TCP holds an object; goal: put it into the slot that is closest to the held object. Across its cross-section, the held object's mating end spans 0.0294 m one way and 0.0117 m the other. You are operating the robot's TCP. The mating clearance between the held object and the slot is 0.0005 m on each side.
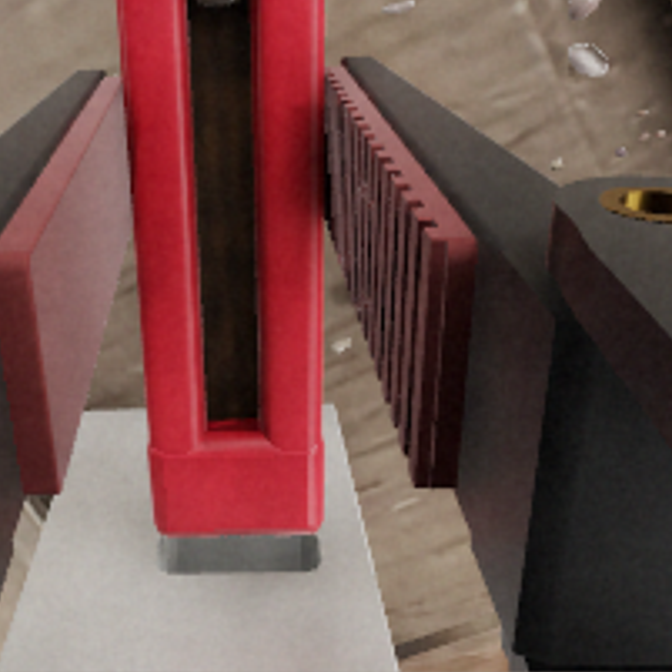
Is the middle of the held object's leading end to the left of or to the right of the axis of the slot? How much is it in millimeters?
0.3 mm right
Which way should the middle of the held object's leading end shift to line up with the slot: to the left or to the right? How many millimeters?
0.3 mm left
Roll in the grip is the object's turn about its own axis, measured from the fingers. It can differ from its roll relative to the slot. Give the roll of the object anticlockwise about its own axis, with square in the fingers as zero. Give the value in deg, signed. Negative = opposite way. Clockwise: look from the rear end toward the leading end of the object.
0.5
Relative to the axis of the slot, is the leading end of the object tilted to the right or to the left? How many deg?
0.7° left
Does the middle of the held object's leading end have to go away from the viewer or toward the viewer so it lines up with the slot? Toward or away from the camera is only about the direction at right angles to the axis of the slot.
Away
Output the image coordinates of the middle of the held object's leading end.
(237, 522)
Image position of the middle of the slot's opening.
(237, 550)
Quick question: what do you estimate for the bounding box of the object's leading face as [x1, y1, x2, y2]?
[155, 502, 323, 543]
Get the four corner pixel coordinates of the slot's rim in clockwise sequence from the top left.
(159, 530), (316, 527), (323, 572), (154, 574)
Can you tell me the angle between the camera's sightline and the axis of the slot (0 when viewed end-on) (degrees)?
52.1
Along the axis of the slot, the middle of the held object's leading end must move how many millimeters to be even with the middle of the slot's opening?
10.8 mm
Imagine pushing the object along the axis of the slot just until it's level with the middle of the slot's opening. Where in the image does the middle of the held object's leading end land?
(240, 572)
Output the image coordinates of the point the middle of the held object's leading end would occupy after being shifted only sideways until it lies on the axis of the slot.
(235, 501)
